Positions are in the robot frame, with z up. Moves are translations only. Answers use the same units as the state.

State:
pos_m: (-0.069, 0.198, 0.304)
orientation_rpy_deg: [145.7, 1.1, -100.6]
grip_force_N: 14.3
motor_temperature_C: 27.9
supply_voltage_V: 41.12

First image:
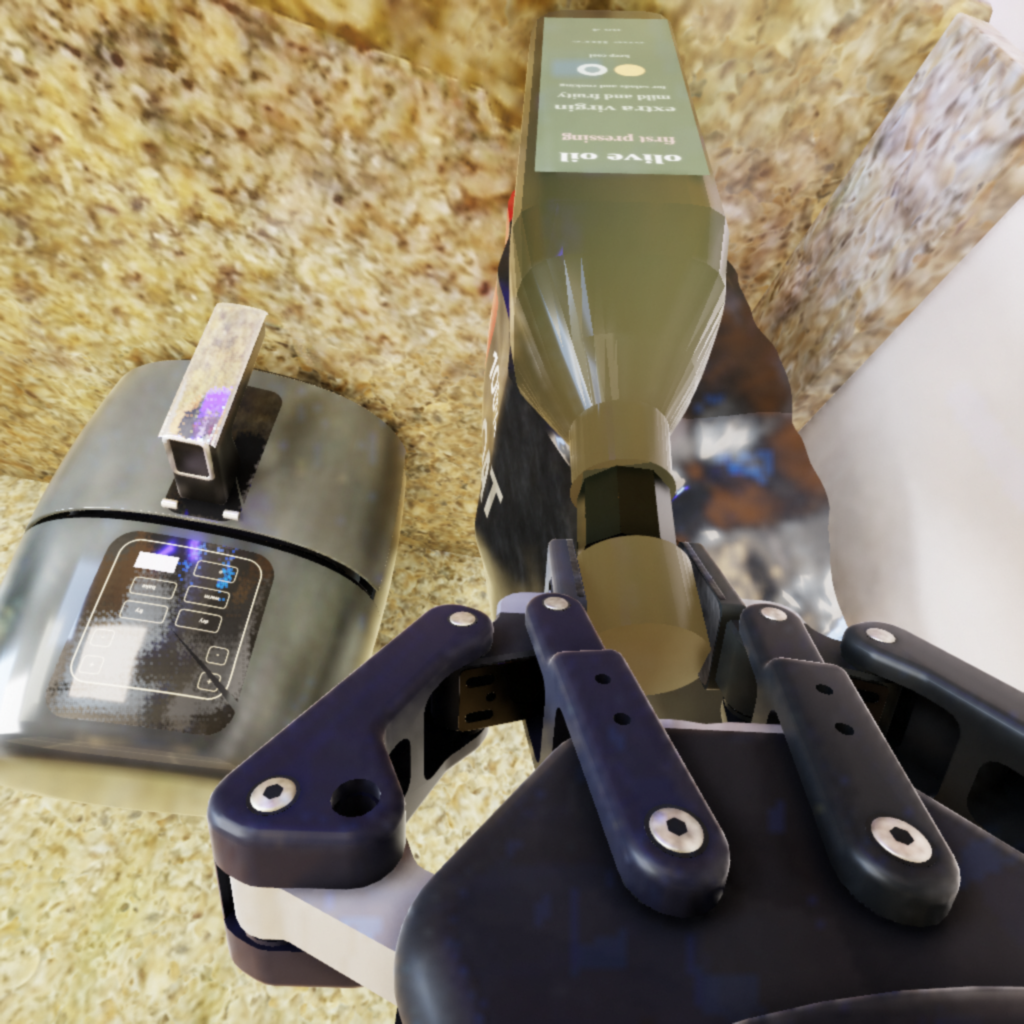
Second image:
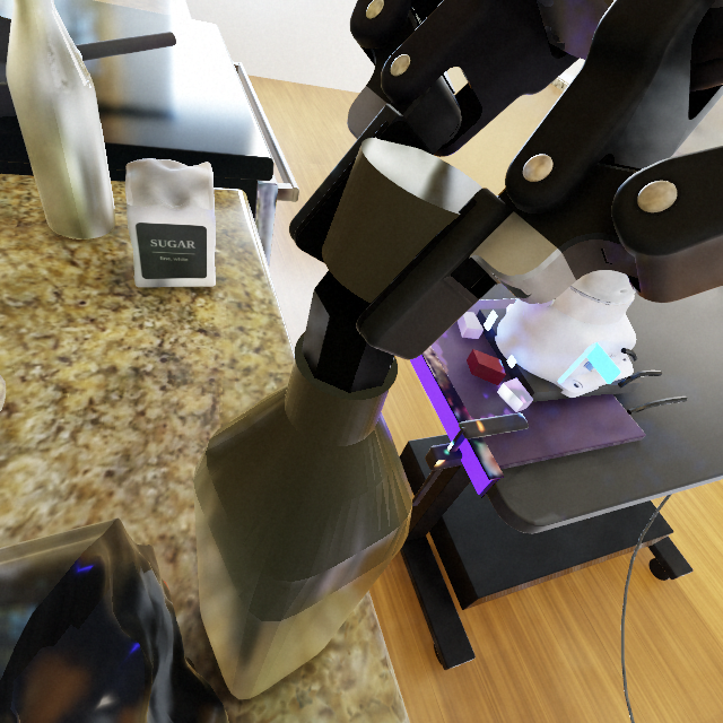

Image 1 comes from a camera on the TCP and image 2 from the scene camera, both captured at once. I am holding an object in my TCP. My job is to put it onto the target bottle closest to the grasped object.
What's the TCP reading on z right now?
0.304
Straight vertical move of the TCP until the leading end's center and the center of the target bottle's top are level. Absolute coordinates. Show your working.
Now at (-0.069, 0.198, 0.304)
Move by (0.000, 0.000, -0.007)
x: -0.069 + 0.000 = -0.069
y: 0.198 + 0.000 = 0.198
z: 0.304 - 0.007 = 0.297
Answer: (-0.069, 0.198, 0.297)
